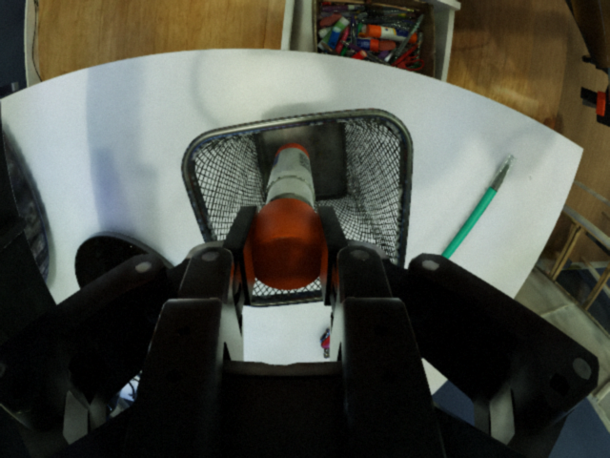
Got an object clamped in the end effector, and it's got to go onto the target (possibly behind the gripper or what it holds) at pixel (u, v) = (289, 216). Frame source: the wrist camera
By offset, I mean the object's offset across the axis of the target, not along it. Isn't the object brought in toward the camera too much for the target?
Yes

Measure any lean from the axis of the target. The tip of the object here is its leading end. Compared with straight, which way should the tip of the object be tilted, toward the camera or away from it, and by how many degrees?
Away from the camera, 4.8°

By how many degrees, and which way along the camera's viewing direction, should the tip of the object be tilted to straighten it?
4.8° away from the camera
